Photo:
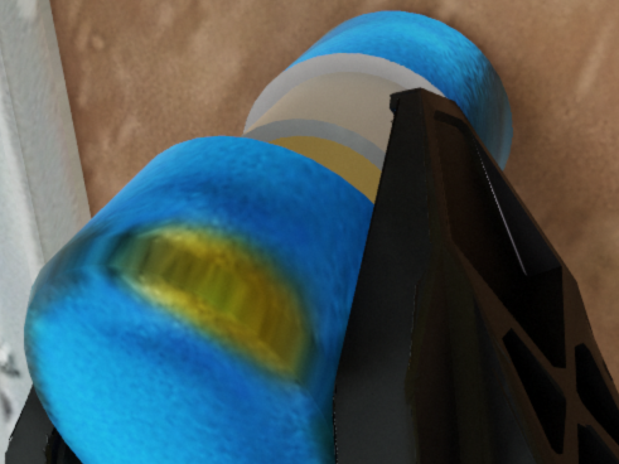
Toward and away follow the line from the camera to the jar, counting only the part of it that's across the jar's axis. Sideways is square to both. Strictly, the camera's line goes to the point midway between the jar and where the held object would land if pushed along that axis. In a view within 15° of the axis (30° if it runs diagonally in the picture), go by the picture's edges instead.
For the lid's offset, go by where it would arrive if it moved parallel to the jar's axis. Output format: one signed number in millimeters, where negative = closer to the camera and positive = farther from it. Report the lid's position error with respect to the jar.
-5.9
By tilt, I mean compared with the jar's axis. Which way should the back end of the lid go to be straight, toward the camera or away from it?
Toward the camera, by 14°.
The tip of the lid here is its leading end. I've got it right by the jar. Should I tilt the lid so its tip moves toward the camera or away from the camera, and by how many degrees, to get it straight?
Tip away from the camera, 14°
